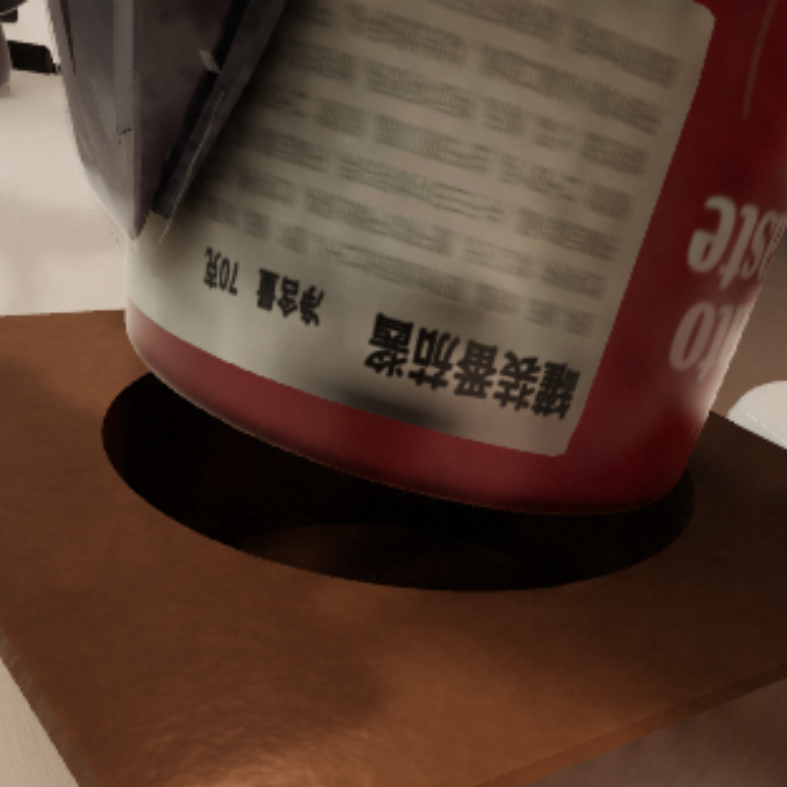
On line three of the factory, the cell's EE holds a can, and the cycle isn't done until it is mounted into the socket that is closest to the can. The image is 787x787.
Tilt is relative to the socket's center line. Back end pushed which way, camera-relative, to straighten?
Toward the camera.
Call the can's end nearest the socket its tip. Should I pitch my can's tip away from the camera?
Yes.
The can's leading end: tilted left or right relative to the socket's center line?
Left
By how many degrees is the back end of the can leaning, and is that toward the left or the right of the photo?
7°, toward the right.
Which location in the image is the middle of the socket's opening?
(409, 439)
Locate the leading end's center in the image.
(415, 397)
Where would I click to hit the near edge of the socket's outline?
(394, 587)
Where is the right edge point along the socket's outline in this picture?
(691, 476)
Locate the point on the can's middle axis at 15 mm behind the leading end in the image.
(456, 216)
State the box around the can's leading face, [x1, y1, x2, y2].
[125, 302, 674, 522]
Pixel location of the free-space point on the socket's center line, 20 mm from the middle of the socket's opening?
(432, 200)
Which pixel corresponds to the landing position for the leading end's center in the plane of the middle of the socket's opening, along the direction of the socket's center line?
(411, 439)
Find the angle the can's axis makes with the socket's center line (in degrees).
8
